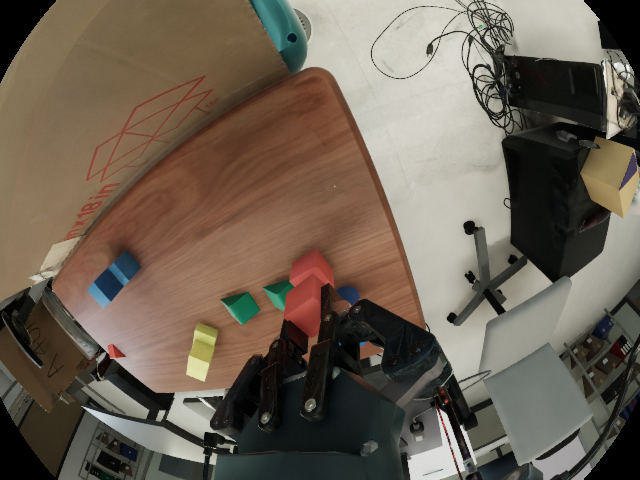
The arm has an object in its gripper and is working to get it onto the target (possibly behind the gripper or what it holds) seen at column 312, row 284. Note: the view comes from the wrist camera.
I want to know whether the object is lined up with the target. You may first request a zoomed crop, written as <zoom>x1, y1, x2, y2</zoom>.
<zoom>260, 240, 390, 370</zoom>
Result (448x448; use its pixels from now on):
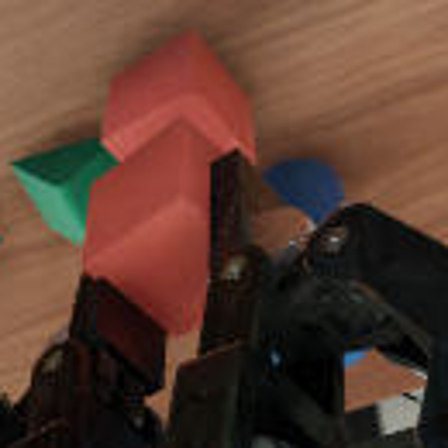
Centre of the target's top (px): [179, 154]
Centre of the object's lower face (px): [179, 187]
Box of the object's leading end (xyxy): [89, 111, 268, 254]
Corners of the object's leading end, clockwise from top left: [89, 183], [182, 111], [268, 190], [176, 254]
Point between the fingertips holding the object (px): [189, 219]
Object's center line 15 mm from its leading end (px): [180, 229]
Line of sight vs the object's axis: 37 deg
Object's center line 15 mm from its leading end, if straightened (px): [178, 232]

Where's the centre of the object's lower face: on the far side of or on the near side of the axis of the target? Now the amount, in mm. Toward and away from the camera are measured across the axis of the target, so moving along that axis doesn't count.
7.9 mm to the near side

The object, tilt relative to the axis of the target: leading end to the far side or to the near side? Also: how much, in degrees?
3 deg to the far side

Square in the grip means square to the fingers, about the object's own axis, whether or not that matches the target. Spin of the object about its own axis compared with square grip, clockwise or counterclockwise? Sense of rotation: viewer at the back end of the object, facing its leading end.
Counterclockwise

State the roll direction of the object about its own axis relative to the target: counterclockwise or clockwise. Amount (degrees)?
6 deg counterclockwise

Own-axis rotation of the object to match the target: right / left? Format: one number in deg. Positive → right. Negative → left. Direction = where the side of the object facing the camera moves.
6
